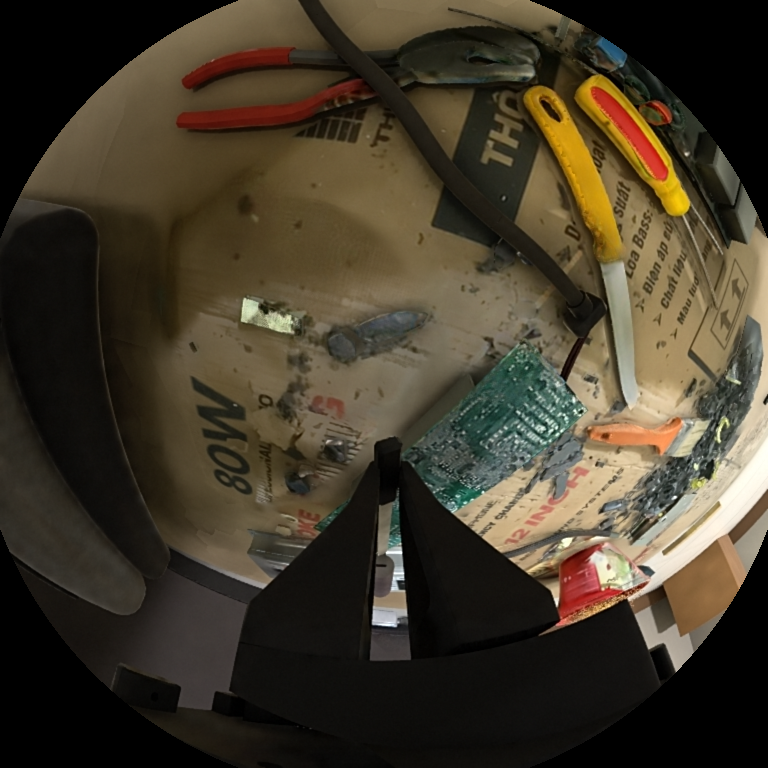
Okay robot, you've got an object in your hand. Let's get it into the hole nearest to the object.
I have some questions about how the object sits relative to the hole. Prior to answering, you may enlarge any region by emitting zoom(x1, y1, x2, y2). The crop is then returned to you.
zoom(330, 500, 430, 600)
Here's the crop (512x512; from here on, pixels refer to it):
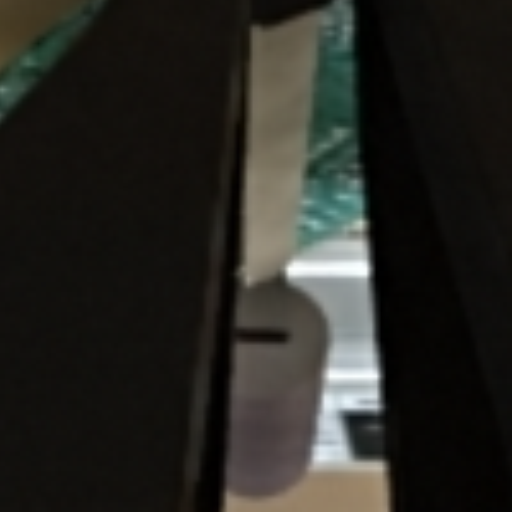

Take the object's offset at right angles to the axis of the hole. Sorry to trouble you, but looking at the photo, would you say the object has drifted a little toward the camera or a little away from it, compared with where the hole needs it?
away

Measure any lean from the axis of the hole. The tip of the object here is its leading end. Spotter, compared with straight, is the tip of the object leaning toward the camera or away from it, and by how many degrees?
Away from the camera, 5°

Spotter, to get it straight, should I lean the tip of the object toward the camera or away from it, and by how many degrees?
Toward the camera, 5°

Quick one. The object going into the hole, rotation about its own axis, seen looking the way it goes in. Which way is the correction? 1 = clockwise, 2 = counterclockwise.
1

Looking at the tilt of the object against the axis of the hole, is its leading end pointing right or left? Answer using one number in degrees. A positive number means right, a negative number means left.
0
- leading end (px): [267, 277]
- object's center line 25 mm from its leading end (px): [271, 207]
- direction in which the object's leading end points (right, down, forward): [-0.02, 0.80, 0.60]
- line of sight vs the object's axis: 19°
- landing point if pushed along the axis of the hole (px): [266, 286]
